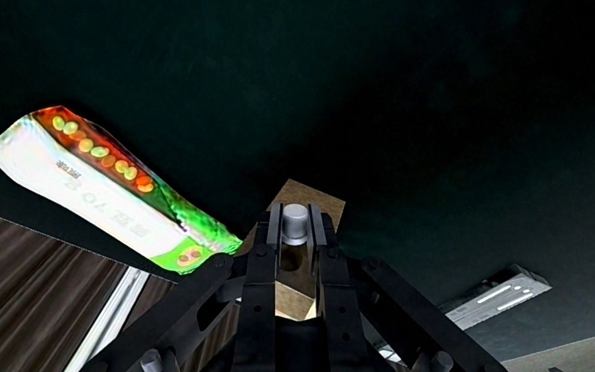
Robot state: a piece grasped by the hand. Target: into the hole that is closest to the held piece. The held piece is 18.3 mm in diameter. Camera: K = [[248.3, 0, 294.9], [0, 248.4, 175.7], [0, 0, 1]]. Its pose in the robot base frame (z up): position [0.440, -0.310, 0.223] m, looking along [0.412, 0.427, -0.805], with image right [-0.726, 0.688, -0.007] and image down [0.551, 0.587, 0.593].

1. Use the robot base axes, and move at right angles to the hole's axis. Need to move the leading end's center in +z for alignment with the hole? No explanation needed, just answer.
yes

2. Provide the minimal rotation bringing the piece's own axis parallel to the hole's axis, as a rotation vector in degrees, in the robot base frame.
[-6, 9, -9]

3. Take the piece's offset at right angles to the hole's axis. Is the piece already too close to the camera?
No

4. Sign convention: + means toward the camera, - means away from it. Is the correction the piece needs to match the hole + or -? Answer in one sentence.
The correction is +.

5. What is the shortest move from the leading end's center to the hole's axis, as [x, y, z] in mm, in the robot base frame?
[0.5, -0.8, 7.7]

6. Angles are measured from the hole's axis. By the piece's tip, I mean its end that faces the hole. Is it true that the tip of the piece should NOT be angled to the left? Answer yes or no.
no

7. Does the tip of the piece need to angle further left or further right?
Further left

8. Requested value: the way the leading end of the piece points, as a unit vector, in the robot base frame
[0.73, 0.66, 0.18]
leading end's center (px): x=293, y=235
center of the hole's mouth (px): x=287, y=257
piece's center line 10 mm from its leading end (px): x=294, y=222
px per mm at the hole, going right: 1.6
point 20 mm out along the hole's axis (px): x=294, y=236
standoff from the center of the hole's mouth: 12 mm
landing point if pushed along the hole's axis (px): x=289, y=247
